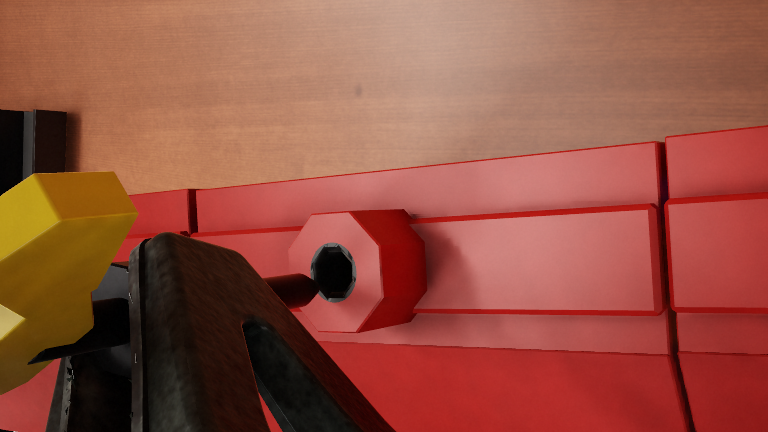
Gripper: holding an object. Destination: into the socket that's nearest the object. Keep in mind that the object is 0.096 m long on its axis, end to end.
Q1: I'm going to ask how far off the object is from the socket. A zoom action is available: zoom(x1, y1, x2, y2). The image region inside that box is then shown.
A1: zoom(230, 170, 390, 330)
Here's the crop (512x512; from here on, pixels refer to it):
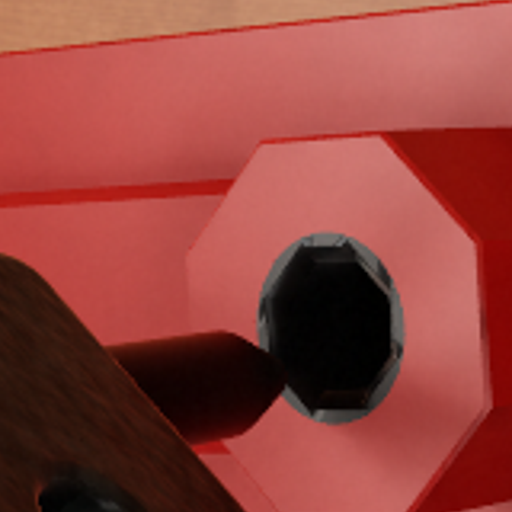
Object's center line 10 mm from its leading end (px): (185, 391)
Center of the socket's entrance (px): (329, 328)
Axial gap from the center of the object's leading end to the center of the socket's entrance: 1.9 mm
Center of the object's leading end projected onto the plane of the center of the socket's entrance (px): (291, 373)
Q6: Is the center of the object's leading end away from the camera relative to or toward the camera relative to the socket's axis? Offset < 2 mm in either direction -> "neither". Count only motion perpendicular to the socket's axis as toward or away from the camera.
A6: Away
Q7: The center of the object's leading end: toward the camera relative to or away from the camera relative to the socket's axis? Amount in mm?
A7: 3.2 mm away
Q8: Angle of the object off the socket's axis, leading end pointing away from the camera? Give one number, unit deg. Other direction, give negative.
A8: +14
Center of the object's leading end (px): (269, 376)
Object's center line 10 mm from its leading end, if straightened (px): (148, 392)
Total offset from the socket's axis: 4.0 mm
